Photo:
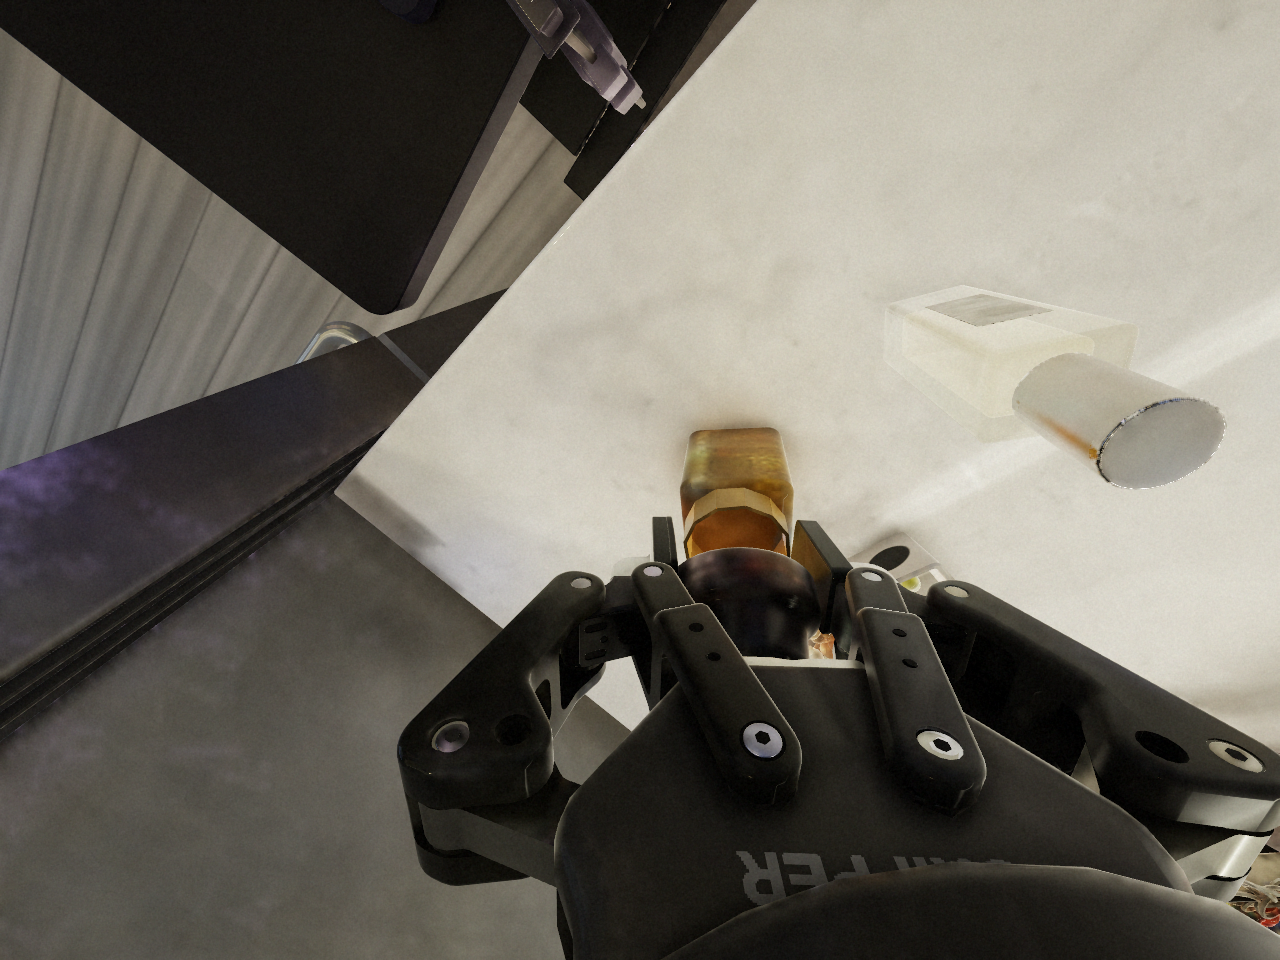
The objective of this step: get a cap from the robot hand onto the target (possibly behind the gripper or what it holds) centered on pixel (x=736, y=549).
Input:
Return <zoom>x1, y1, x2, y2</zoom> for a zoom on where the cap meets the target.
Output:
<zoom>650, 450, 910, 710</zoom>
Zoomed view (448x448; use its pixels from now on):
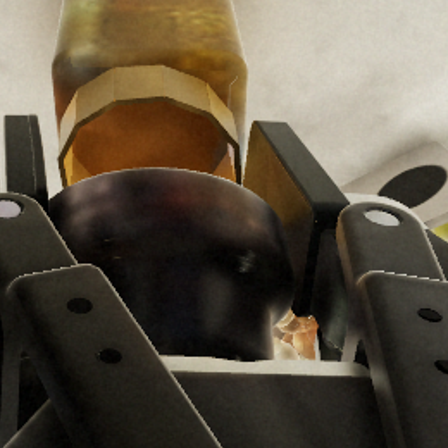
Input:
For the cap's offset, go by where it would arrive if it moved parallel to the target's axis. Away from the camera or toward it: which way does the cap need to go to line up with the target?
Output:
away
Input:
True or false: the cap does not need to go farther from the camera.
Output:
False
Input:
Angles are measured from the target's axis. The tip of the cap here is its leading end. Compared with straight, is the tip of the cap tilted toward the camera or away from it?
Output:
The tip is tilted 15° toward the camera.
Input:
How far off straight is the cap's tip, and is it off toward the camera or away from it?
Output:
15°, toward the camera
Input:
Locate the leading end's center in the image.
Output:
(152, 231)
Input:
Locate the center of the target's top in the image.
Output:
(148, 172)
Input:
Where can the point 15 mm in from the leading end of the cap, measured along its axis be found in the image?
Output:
(158, 305)
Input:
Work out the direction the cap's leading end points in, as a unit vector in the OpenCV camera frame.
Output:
[0.09, -0.70, 0.71]
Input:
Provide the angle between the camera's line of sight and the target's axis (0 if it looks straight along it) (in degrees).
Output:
38
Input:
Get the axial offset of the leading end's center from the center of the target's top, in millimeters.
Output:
22.0
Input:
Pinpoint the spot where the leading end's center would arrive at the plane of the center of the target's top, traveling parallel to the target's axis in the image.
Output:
(148, 160)
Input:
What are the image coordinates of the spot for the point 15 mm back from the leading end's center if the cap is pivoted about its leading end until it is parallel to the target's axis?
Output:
(156, 291)
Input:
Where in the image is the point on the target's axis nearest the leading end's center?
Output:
(153, 244)
